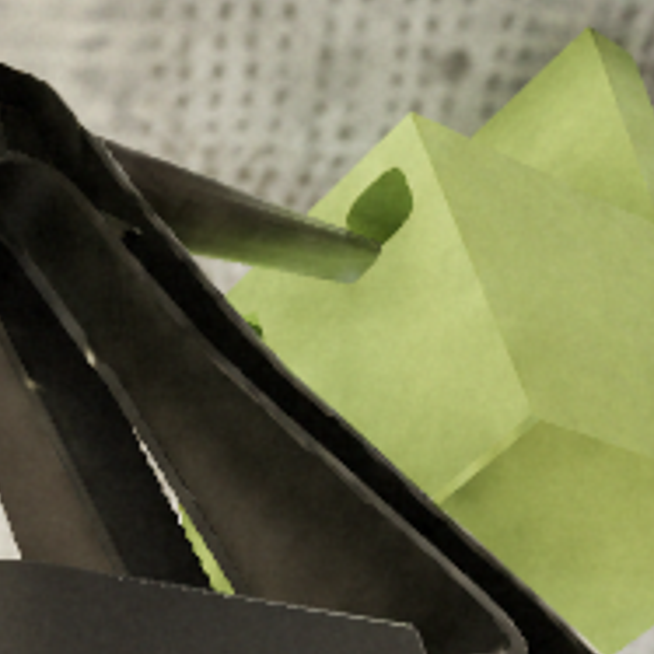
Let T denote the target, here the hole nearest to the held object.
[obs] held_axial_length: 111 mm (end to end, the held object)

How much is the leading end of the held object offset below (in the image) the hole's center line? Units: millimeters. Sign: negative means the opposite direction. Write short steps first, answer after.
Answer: Leading end at (364, 263), hole at (379, 212)
Gap along the axis ≈ 2.5 mm
Pushed straight in, it lands at (383, 270)
Its miss has a component of 52.7 px toward the bottom of the picture
Scale that way ≈ 10.63 px/mm
Offset = 52.7 / 10.63 = 5.0 mm
Final answer: 5.0
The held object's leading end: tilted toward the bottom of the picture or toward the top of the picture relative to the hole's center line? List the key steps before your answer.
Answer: Leading end at (364, 263)
20 mm back along its center line: (190, 214)
If it were straight, that would be at (197, 198)
The difference has a component of 17.6 px toward the bottom of the picture
At about 11.6 px/mm, that's 17.6 / 11.6 = 1.5 mm
Its tail end leans asin(1.5 / 20) = 4° that way, so its leading end points toward the top of the picture
Final answer: up
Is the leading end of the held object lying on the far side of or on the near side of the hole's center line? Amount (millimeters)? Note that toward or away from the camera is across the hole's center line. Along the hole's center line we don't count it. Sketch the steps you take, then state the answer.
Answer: Leading end at (364, 263), hole at (379, 212)
Gap along the axis ≈ 2.5 mm
Pushed straight in, it lands at (383, 270)
Its miss has a component of 25.6 px to the near side
Scale that way ≈ 6.85 px/mm
Offset = 25.6 / 6.85 = 3.7 mm
Final answer: 3.7 mm to the near side
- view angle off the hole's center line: 50 deg
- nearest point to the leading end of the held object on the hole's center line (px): (360, 204)
